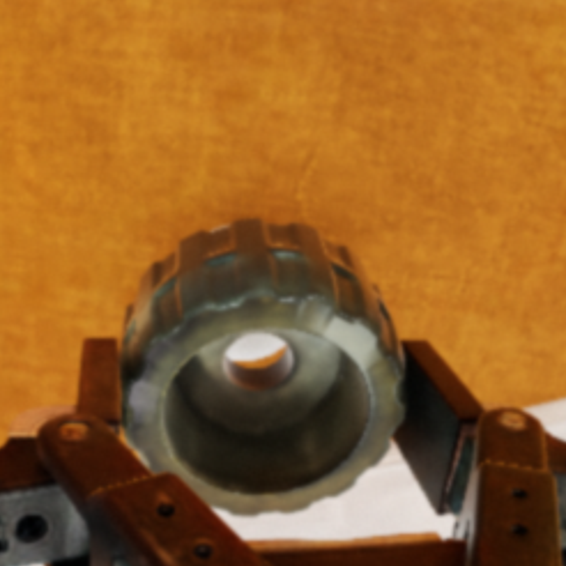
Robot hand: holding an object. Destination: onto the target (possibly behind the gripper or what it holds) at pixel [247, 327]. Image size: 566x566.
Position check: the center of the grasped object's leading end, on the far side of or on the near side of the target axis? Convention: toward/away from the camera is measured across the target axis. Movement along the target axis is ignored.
near side

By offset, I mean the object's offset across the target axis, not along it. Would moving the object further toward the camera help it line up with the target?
No
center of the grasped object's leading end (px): (255, 338)
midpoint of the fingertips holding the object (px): (250, 373)
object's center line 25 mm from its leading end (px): (264, 404)
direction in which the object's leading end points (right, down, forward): [0.04, -0.48, 0.87]
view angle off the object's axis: 32.4°
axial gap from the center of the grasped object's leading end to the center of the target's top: 14.6 mm
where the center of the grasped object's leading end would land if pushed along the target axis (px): (250, 307)
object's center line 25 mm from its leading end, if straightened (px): (265, 404)
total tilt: 0.6°
